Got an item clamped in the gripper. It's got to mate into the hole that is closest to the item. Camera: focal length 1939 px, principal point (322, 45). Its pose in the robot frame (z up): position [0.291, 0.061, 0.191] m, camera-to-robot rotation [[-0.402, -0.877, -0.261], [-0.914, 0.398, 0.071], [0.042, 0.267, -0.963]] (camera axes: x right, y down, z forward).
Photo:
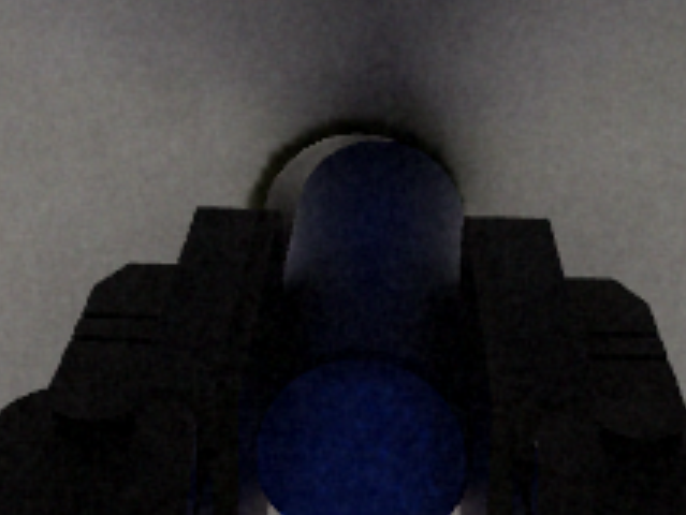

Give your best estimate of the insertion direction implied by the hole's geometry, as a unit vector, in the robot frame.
[0.00, 0.00, -1.00]
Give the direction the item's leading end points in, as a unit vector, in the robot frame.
[-0.05, -0.08, -1.00]
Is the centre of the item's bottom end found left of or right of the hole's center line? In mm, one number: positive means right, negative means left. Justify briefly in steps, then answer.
Leading end at (380, 217), hole at (355, 222)
Gap along the axis ≈ 3.4 mm
Pushed straight in, it lands at (378, 205)
Its miss has a component of 25.3 px right
Scale that way ≈ 10.36 px/mm
Offset = 25.3 / 10.36 = 2.4 mm
=> +2.4
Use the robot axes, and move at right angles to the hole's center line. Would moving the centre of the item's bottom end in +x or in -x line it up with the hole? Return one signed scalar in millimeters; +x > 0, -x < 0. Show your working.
Move right ≈ -2.4 mm, along [-0.24, -0.97, 0.00]
Move away from the camera ≈ 1.4 mm, along [-0.97, 0.24, 0.00]
x: -2.4 × -0.24 + 1.4 × -0.97 = -0.8 mm
=> -0.8
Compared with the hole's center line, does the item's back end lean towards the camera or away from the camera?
Towards
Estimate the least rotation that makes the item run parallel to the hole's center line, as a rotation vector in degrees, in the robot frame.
[5, -3, 0]
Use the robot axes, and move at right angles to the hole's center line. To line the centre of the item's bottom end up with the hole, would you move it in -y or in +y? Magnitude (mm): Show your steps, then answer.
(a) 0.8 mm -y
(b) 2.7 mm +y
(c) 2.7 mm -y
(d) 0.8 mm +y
Move right ≈ -2.4 mm, along [-0.24, -0.97, 0.00]
Move away from the camera ≈ 1.4 mm, along [-0.97, 0.24, 0.00]
y: -2.4 × -0.97 + 1.4 × 0.24 = 2.7 mm
=> b
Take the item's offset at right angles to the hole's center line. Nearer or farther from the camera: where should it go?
farther
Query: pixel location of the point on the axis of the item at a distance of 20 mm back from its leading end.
(374, 297)
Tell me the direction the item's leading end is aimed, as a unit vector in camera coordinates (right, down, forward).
[0.05, -0.25, 0.97]
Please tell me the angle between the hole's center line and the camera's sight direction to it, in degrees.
21
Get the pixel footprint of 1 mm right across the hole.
10.4
